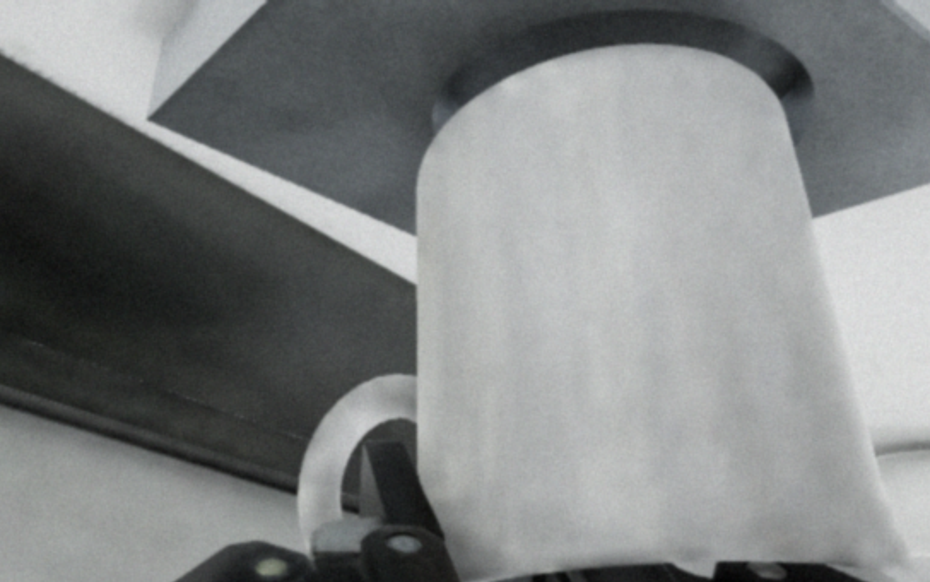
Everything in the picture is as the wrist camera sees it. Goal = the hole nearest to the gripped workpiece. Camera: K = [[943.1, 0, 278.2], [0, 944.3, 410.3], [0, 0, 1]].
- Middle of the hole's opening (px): [611, 127]
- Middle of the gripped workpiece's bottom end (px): [589, 153]
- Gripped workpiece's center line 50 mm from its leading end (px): [620, 408]
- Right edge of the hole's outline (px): [810, 124]
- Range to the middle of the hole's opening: 19.7 cm
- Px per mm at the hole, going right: 5.6
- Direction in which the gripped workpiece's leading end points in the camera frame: [0.01, -0.94, 0.35]
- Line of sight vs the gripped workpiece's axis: 56.1°
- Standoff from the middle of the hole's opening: 8 mm
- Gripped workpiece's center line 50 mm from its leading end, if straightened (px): [567, 414]
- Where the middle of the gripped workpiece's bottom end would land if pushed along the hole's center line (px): [592, 113]
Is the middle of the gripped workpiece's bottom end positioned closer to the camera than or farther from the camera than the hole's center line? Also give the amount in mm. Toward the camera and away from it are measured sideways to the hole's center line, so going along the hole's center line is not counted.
Closer, 5 mm
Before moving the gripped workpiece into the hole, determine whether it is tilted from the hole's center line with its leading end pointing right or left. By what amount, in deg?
Left, 9.6°
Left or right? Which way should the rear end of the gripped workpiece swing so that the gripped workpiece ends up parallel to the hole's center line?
Left
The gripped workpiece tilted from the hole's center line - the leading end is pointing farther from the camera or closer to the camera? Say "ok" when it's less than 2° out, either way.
Farther
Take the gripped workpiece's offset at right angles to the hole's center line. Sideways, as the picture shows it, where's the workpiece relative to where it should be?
Too far left
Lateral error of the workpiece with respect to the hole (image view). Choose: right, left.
Left
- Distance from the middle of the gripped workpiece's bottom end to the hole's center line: 6 mm
